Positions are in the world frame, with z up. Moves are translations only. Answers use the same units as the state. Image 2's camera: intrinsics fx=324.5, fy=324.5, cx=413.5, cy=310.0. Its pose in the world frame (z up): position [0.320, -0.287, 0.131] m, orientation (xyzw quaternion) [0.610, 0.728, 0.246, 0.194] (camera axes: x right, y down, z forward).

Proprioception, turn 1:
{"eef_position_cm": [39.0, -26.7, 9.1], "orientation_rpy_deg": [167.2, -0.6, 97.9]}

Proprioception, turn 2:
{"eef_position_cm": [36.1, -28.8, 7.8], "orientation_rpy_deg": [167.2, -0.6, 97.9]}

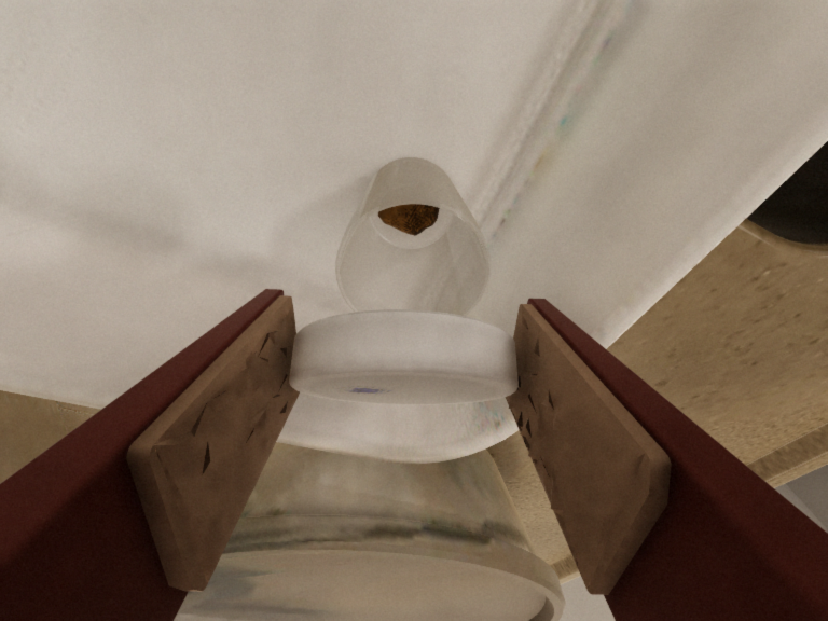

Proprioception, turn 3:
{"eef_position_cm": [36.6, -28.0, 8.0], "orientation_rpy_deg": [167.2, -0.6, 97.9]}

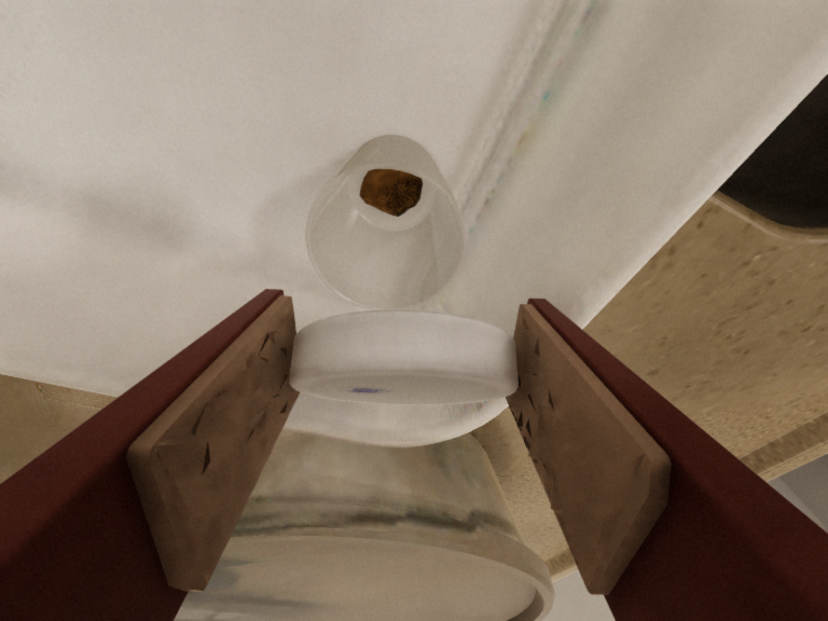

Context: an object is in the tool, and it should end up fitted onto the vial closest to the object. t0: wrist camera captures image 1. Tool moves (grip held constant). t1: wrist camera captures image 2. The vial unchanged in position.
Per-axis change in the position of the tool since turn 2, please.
[0.5, 0.8, 0.2]
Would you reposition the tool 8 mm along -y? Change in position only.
[0.0, -0.8, 0.0]
